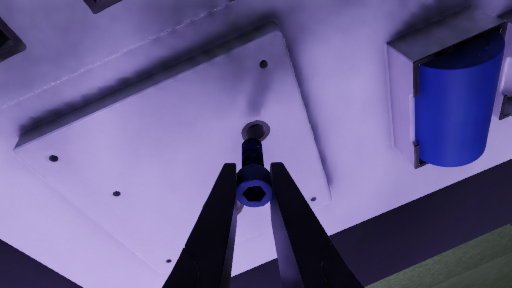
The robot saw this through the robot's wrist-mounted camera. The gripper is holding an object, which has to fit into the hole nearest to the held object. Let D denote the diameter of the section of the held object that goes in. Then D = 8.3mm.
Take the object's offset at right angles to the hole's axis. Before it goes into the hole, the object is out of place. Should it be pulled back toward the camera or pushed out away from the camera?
Pushed out
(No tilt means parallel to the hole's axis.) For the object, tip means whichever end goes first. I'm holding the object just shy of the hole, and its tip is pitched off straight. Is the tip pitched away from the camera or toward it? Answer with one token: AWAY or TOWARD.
AWAY
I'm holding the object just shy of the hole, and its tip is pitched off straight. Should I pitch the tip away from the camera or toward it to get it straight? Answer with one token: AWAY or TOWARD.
TOWARD
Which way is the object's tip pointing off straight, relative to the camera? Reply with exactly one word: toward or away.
away
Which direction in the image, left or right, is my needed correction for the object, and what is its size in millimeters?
Right, 3.6 mm
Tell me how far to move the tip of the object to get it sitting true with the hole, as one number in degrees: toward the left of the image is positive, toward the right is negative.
11°
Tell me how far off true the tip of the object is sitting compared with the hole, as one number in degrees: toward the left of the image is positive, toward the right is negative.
-11°
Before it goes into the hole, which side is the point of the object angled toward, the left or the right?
It's angled toward the right.
